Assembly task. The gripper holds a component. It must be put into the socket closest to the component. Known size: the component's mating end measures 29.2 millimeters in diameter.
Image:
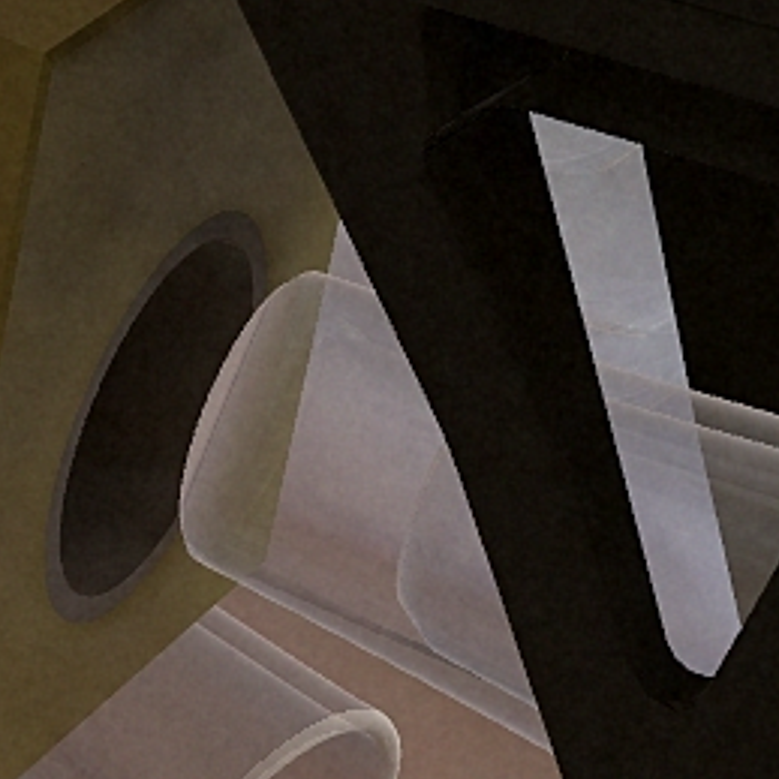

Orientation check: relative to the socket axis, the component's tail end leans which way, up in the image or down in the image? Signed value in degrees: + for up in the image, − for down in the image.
0
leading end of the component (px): (249, 412)
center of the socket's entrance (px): (158, 418)
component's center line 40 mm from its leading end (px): (712, 609)
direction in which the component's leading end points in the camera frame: [-0.89, -0.38, 0.25]
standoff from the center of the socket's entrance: 7 mm
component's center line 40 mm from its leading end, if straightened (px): (709, 609)
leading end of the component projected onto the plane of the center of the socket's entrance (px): (175, 380)
